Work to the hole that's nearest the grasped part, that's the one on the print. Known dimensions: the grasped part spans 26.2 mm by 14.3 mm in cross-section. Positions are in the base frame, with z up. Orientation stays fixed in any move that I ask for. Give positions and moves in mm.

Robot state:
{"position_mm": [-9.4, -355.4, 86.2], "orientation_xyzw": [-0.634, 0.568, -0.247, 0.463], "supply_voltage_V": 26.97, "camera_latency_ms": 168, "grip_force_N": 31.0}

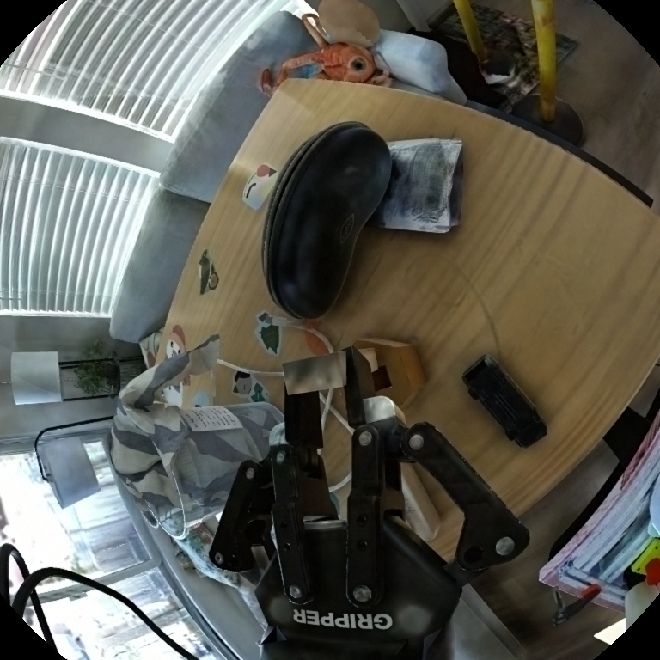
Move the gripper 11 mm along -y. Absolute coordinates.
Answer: [-9.4, -366.4, 86.2]
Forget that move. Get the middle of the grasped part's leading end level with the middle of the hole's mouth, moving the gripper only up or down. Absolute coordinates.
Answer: [-9.4, -355.4, 79.7]
